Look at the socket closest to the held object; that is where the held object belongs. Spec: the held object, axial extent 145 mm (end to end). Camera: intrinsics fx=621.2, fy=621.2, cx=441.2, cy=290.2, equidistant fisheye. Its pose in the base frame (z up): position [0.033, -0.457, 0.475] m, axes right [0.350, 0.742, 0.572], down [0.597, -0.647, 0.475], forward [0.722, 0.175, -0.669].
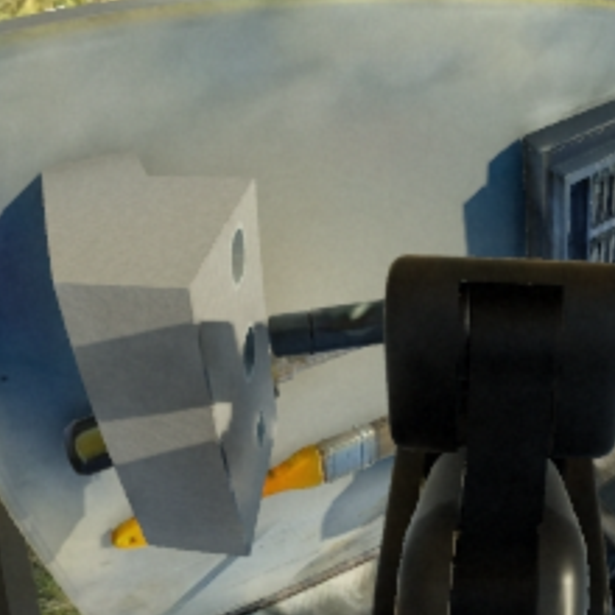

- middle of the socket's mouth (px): [249, 352]
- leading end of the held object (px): [269, 337]
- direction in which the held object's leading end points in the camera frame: [-0.98, 0.13, -0.17]
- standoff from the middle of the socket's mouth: 4.9 mm
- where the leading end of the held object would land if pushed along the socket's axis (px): [251, 336]
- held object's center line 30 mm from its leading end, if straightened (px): [381, 341]

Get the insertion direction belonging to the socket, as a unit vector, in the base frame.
[-0.43, -0.73, -0.54]

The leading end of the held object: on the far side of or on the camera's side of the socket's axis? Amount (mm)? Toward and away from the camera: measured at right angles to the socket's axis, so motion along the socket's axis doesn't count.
Hard to tell from this view: probably between 3.0 mm to the camera's side and 11.0 mm to the far side. A closer look or another angle would help.

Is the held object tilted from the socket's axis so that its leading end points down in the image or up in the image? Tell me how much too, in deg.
down, 10.3 degrees

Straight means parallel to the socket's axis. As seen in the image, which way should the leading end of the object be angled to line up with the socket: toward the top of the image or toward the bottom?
top

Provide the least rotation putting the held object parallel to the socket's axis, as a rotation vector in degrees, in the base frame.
[10, -3, -4]

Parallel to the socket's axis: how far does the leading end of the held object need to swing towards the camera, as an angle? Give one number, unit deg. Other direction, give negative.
-4.6
